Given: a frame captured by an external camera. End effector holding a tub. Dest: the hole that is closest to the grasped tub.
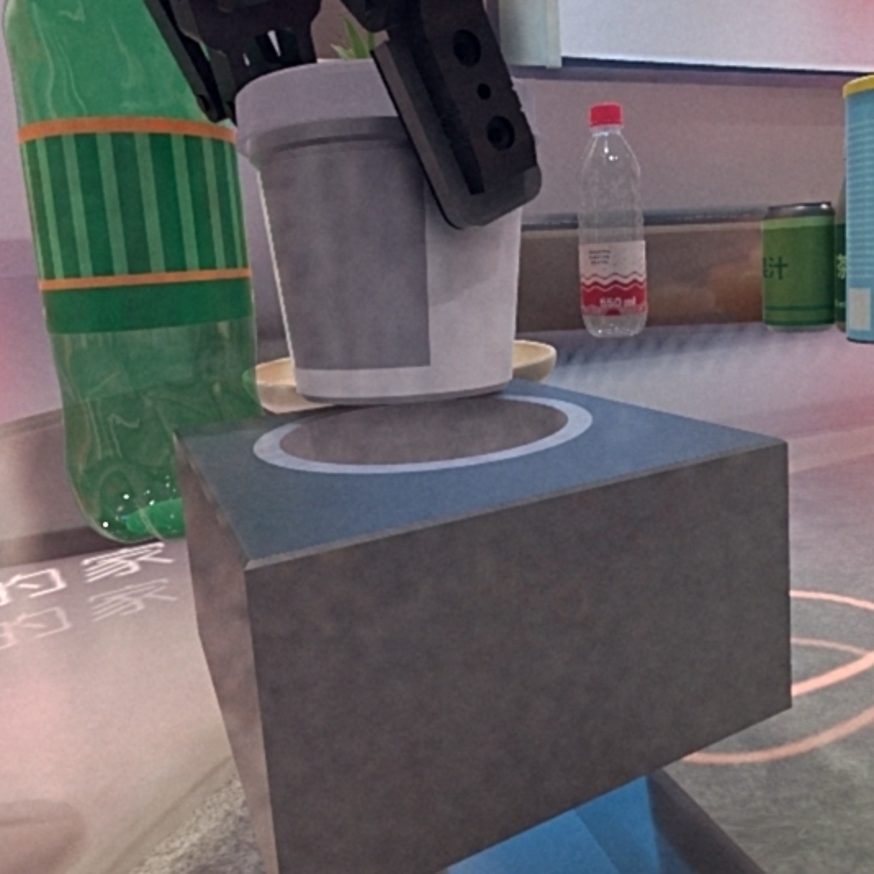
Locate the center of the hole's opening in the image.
(426, 426)
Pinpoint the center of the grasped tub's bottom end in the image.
(407, 389)
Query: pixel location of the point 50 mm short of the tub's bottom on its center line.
(394, 182)
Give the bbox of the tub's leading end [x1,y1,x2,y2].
[300, 377, 510, 405]
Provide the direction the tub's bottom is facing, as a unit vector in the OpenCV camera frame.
[0.05, 1.00, 0.08]
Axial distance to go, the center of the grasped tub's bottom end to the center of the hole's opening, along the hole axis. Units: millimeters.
3.6 mm
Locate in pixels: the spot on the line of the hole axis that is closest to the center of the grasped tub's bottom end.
(425, 409)
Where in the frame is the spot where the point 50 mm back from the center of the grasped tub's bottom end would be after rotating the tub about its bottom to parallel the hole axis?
(389, 181)
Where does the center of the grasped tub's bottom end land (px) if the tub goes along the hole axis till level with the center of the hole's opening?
(408, 404)
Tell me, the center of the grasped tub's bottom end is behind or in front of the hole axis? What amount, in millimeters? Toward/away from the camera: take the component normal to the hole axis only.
Behind, 27.1 mm
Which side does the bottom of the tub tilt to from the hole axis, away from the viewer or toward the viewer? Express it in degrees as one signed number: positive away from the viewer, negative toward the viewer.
-3
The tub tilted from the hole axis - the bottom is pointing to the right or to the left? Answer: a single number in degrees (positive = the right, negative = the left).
-1
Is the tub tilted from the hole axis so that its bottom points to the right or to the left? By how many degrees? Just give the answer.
Left, 1°
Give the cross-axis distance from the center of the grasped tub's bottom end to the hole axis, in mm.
27.4 mm
